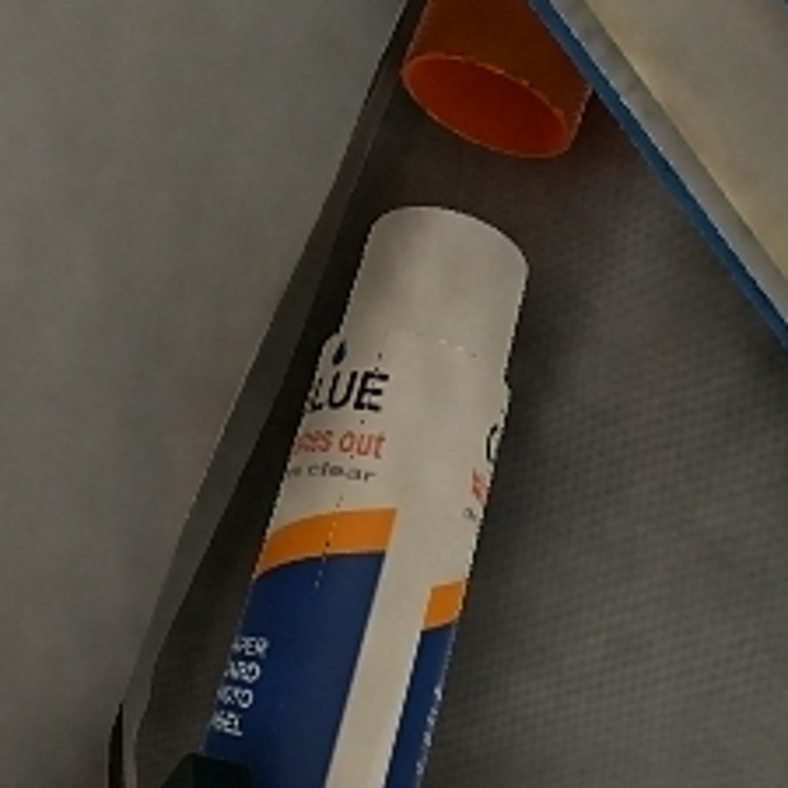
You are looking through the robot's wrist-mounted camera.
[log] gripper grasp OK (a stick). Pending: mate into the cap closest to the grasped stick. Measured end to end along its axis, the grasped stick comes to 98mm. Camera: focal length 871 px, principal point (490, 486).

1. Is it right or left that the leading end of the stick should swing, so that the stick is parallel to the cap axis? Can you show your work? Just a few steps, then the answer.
Leading end at (448, 257)
50 mm back along its center line: (359, 589)
If it were straight, that would be at (324, 579)
The difference has a component of 32.5 px right
At about 7.38 px/mm, that's 32.5 / 7.38 = 4.4 mm
Its back end leans asin(4.4 / 50) = 5° that way, so its leading end points left
So: right

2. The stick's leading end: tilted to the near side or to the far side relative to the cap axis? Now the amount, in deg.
far side, 17°

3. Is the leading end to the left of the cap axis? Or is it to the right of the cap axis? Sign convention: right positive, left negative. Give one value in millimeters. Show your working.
Leading end at (448, 257), cap at (486, 109)
Gap along the axis ≈ 22.5 mm
Pushed straight in, it lands at (503, 114)
Its miss has a component of 17.8 px right
Scale that way ≈ 6.92 px/mm
Offset = 17.8 / 6.92 = 2.6 mm
So: 2.6

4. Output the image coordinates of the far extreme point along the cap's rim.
(475, 140)

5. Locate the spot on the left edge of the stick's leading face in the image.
(370, 231)

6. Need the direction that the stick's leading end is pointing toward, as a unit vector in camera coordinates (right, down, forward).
[0.22, -0.93, 0.29]
